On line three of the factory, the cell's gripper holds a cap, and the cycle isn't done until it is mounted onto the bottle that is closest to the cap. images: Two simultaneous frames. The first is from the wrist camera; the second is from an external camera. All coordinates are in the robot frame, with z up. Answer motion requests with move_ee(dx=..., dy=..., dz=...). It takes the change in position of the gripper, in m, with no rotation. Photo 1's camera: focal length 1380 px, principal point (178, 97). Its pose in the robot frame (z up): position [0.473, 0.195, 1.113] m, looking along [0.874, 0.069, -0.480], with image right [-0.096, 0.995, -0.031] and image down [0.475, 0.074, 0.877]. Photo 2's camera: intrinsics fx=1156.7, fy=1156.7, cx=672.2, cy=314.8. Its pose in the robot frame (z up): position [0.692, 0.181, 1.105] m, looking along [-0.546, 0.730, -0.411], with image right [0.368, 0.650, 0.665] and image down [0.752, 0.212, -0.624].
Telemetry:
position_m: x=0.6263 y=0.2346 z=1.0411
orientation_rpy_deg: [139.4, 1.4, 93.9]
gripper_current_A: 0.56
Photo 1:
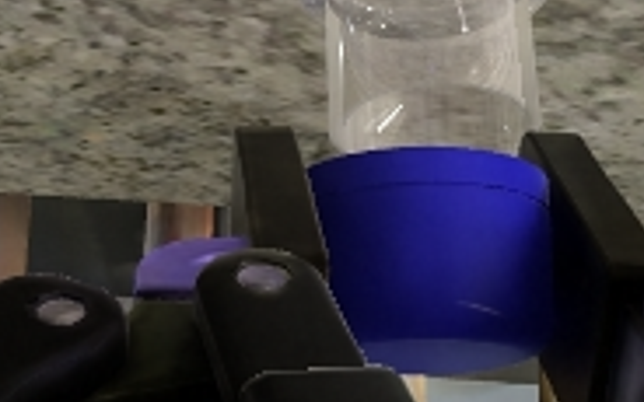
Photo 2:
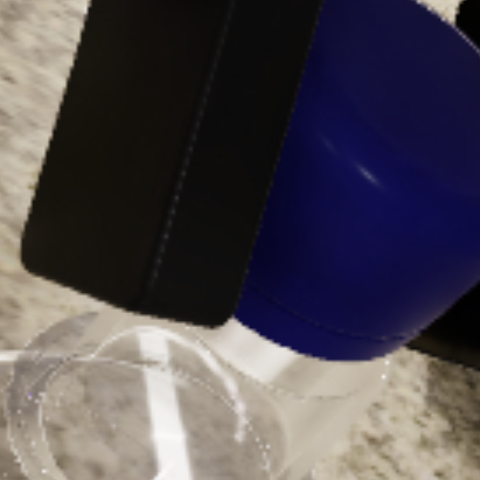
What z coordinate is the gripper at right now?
1.0411 m
